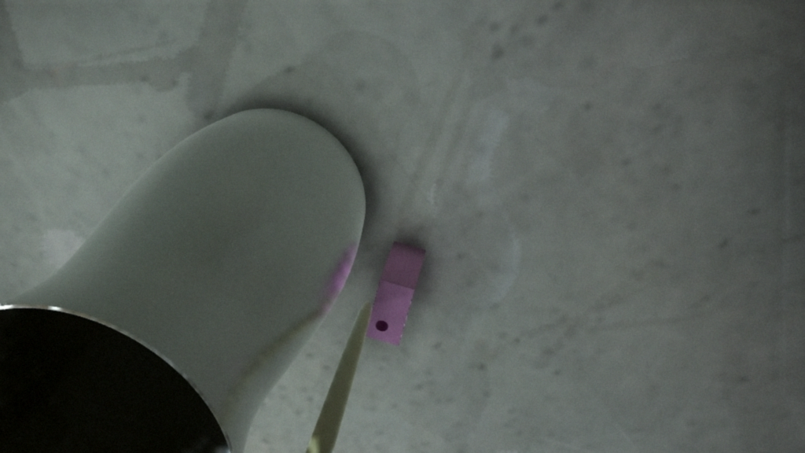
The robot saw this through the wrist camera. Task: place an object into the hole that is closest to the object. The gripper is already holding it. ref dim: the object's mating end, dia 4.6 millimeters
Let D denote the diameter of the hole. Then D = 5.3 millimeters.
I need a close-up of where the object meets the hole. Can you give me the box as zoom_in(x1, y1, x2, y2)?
zoom_in(310, 240, 420, 350)
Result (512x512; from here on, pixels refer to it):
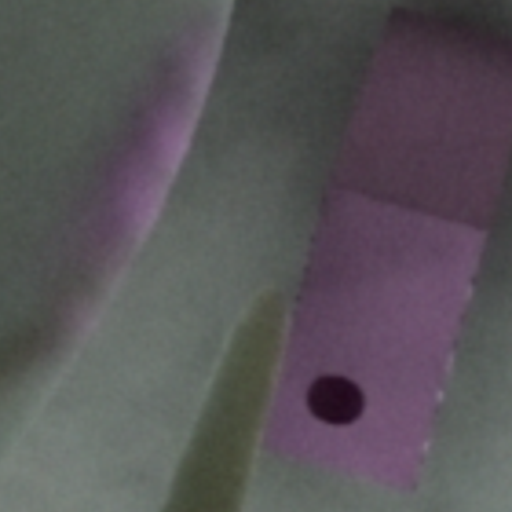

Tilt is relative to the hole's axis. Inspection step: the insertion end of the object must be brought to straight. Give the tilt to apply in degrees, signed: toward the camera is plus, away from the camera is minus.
17°

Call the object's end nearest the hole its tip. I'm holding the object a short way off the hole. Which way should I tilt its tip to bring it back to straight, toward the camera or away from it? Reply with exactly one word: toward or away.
toward

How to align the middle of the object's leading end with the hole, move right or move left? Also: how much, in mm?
right, 8.4 mm

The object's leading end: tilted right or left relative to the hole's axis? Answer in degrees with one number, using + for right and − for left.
-1

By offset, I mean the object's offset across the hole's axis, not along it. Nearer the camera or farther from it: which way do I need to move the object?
Farther from it.

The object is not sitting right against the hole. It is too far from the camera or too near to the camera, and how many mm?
Too near to the camera, by 9.3 mm.

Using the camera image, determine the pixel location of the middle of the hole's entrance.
(335, 400)

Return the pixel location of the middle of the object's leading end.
(271, 297)

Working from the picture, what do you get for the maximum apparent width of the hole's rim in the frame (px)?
60 px

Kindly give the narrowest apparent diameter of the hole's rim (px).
49 px

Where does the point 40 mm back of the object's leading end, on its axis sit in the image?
(221, 447)

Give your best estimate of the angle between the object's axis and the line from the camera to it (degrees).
17°

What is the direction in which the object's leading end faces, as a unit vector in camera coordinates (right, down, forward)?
[0.05, -0.18, 0.98]

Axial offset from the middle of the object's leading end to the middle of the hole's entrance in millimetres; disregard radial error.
1.9 mm

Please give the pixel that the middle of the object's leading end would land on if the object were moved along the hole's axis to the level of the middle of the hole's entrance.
(275, 286)
